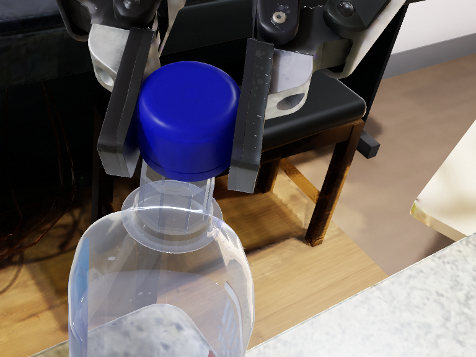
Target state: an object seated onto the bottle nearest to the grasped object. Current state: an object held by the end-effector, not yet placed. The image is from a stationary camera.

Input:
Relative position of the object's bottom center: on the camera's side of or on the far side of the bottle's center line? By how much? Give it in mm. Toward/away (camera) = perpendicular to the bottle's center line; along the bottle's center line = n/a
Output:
0.5 mm to the camera's side

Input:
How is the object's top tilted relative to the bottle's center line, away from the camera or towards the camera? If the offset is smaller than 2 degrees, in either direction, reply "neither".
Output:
towards

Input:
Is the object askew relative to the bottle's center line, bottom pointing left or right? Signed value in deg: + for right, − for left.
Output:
4.0

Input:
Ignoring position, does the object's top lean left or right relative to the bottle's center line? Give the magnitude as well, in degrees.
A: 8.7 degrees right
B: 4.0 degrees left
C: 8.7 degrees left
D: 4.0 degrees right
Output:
B

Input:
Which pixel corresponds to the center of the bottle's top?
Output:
[178, 170]

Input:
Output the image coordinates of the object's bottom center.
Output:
[188, 142]

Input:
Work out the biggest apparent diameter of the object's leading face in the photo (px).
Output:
100

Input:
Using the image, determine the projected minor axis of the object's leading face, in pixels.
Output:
77

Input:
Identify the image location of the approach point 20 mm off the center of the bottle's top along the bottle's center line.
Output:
[186, 116]

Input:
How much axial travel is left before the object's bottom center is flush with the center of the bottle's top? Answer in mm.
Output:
11.6 mm

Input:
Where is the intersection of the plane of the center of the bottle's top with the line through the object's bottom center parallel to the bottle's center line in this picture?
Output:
[184, 172]

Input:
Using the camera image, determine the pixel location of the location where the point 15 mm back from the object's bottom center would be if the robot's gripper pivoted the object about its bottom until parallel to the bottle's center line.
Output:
[195, 99]

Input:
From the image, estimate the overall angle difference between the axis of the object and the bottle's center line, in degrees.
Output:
14.0
